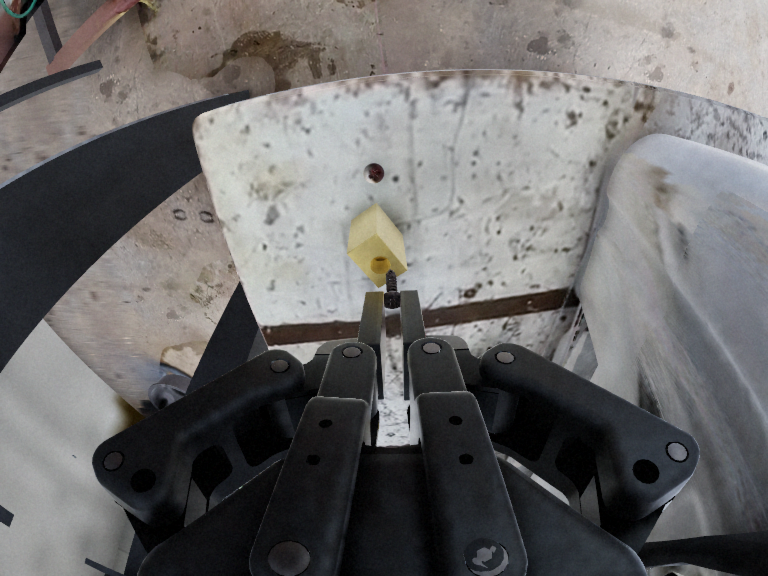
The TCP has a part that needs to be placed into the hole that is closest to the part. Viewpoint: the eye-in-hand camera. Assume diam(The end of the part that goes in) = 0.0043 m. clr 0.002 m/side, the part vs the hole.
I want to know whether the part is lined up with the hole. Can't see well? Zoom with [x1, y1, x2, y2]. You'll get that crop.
[340, 240, 440, 340]
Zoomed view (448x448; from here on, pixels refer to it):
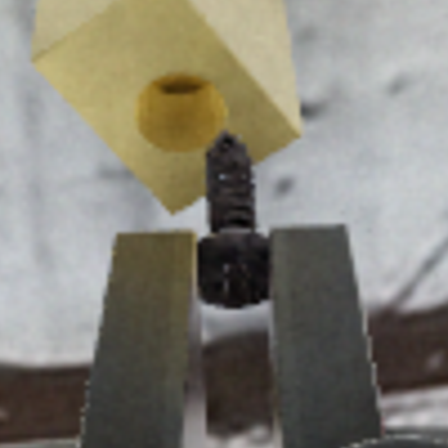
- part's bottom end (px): [225, 134]
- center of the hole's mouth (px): [180, 113]
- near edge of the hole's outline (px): [177, 73]
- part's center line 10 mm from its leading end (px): [230, 223]
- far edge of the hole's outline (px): [182, 152]
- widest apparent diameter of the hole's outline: 92 px
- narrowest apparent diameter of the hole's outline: 78 px
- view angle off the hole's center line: 32°
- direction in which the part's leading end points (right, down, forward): [-0.03, -0.80, 0.60]
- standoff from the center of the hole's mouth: 1.4 mm
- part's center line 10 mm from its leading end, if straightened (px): [229, 197]
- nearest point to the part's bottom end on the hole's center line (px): [180, 122]
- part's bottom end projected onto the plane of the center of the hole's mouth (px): [225, 125]
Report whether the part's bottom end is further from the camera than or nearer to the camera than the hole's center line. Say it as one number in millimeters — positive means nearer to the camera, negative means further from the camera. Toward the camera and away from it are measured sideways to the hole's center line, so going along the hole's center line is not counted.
-1.5
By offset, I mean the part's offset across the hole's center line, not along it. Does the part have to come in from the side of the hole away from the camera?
Yes
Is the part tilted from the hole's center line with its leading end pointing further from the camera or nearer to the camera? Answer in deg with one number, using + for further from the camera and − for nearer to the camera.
-17
